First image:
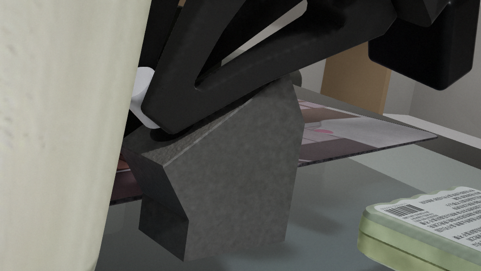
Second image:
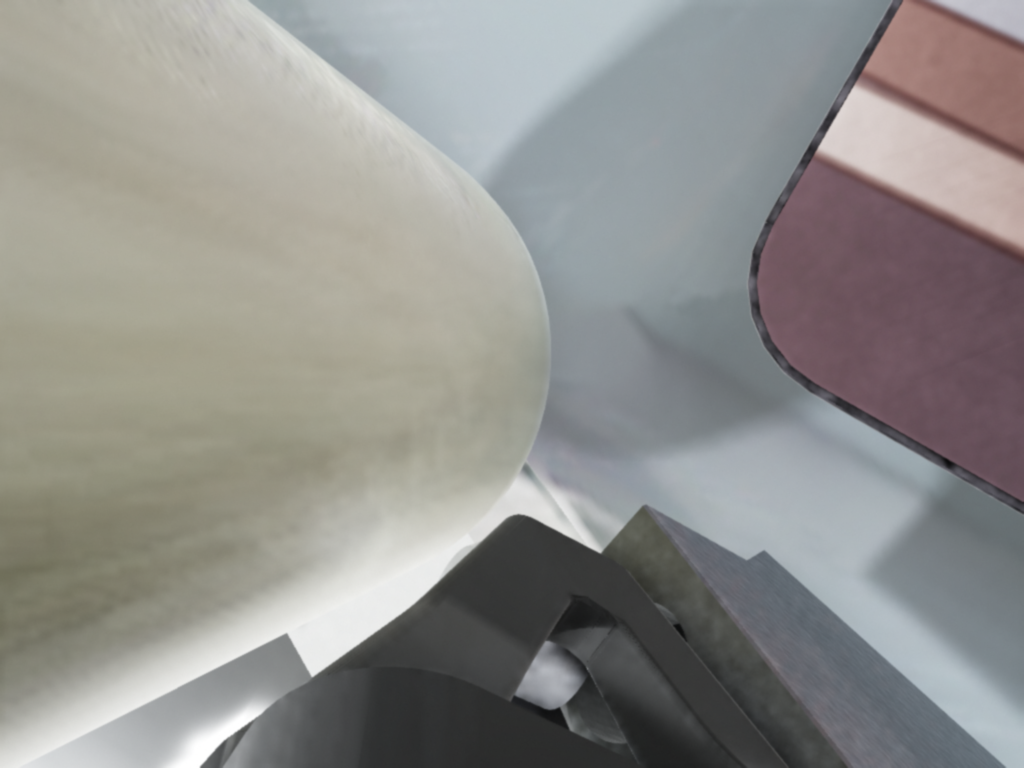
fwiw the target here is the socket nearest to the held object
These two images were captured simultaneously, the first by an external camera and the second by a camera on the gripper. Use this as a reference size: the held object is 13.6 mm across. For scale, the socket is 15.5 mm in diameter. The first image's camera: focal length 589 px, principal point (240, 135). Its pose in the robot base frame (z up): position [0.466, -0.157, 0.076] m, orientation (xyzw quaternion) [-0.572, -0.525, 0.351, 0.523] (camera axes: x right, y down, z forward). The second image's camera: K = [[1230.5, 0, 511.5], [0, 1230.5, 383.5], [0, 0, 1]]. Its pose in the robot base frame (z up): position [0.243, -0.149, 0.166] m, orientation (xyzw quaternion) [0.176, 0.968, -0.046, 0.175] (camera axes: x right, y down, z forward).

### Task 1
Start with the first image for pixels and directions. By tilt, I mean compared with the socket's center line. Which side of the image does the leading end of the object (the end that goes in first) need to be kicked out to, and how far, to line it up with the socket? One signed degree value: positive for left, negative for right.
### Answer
13°
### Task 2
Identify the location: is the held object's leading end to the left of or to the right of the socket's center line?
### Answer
left
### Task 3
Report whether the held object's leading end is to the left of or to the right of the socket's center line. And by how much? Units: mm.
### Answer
1 mm left
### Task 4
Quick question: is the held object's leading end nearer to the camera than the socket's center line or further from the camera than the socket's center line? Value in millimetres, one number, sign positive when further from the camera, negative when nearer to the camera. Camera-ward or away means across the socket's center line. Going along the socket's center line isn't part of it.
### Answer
-2
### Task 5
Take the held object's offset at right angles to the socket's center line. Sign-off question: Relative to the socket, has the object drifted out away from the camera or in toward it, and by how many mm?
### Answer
In toward the camera, 2 mm
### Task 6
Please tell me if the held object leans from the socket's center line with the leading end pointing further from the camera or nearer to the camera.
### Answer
further
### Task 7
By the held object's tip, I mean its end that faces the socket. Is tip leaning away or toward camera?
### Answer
away
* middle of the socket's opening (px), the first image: (172, 126)
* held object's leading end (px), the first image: (160, 110)
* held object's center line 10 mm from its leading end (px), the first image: (142, 90)
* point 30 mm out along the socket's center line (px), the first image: (133, 42)
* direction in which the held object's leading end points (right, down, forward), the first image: [0.42, 0.53, 0.74]
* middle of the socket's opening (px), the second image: (629, 670)
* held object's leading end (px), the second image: (569, 646)
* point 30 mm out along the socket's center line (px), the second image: (428, 587)
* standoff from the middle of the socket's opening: 8 mm
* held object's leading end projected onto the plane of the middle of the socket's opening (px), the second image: (615, 666)
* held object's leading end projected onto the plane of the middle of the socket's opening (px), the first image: (170, 130)
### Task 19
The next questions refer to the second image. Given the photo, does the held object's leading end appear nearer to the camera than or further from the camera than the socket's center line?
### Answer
further
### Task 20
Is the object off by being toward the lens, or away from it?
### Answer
Away from the lens, 2 mm.
